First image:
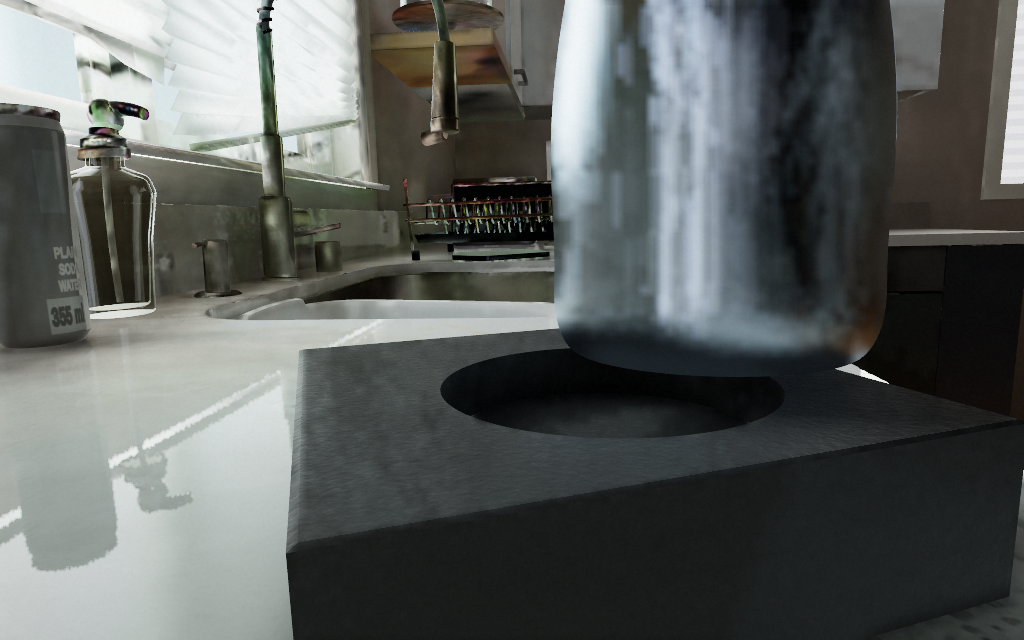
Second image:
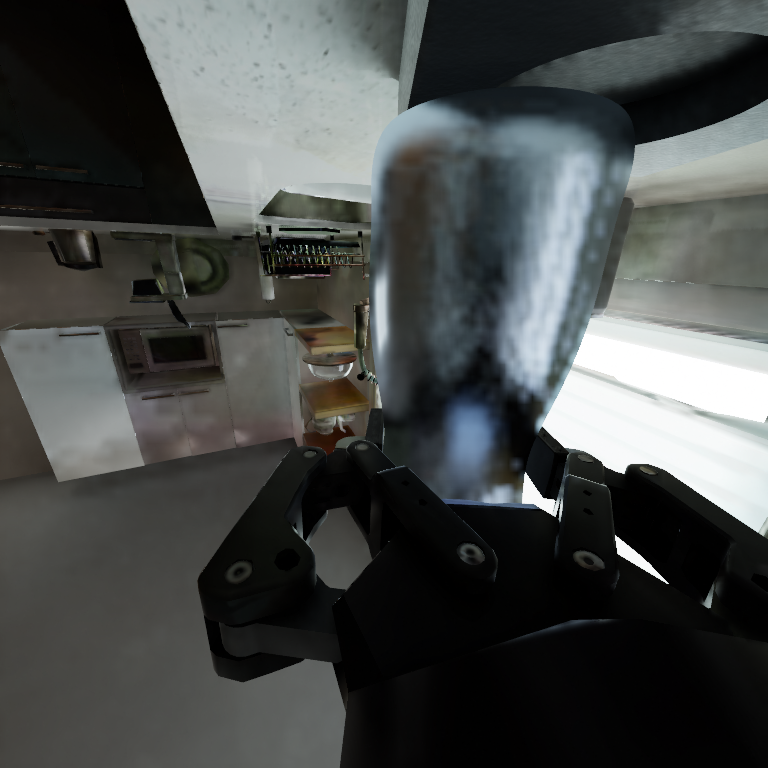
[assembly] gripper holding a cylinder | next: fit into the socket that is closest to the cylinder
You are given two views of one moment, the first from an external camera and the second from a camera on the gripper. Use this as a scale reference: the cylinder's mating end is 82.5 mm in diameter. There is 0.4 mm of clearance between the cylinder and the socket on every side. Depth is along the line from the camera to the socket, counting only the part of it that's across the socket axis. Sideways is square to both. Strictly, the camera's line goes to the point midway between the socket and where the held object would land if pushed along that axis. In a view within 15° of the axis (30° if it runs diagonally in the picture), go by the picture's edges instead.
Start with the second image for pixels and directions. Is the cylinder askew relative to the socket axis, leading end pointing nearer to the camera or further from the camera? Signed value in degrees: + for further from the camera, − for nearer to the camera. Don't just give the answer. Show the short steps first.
If it were straight, the cylinder would be seen about 74° from end-on
It's seen about 75° from end-on
Its back end leans 75 - 74 = 1° further from the camera, so its leading end points nearer to the camera
Answer: -1
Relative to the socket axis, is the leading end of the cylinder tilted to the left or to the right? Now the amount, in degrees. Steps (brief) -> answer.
Leading end at (495, 134)
50 mm back along its center line: (474, 288)
If it were straight, that would be at (475, 289)
The difference has a component of 2.3 px to the left
At about 2.6 px/mm, that's 2.3 / 2.6 = 0.9 mm
Its back end leans asin(0.9 / 50) = 1° that way, so its leading end points to the right
Answer: right, 1°
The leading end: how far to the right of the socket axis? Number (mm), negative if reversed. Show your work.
Leading end at (495, 134), socket at (599, 115)
Gap along the axis ≈ 5.1 mm
Pushed straight in, it lands at (497, 115)
Its miss has a component of 104.1 px to the left
Scale that way ≈ 3.4 px/mm
Offset = 104.1 / 3.4 = 30.6 mm
Answer: -30.6
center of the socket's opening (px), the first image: (605, 381)
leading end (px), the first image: (706, 348)
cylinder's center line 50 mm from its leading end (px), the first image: (709, 160)
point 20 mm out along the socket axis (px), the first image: (605, 302)
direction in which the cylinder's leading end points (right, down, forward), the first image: [0.03, 0.99, 0.13]
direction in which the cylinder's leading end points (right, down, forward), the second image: [0.03, -0.92, -0.39]
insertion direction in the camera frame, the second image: [0.02, -0.93, -0.37]
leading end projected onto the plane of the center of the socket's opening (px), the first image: (706, 366)
